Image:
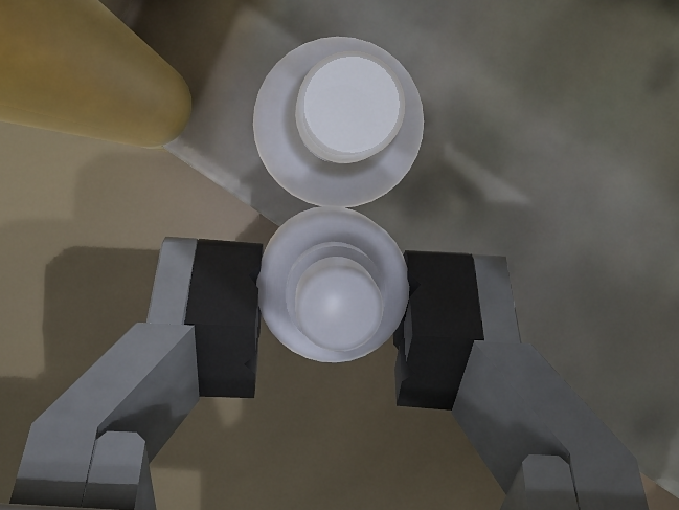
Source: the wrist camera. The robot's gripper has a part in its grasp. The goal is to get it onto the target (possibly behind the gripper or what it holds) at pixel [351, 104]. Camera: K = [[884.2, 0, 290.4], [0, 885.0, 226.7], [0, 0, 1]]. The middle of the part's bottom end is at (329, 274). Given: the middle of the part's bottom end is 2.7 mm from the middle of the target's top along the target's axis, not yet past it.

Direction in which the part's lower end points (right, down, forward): [0.01, -0.07, 1.00]
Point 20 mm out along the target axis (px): (360, 93)
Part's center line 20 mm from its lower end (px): (334, 292)
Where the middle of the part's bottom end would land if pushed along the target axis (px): (328, 272)
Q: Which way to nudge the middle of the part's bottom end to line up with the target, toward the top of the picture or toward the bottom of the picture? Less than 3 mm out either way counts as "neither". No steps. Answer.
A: Up
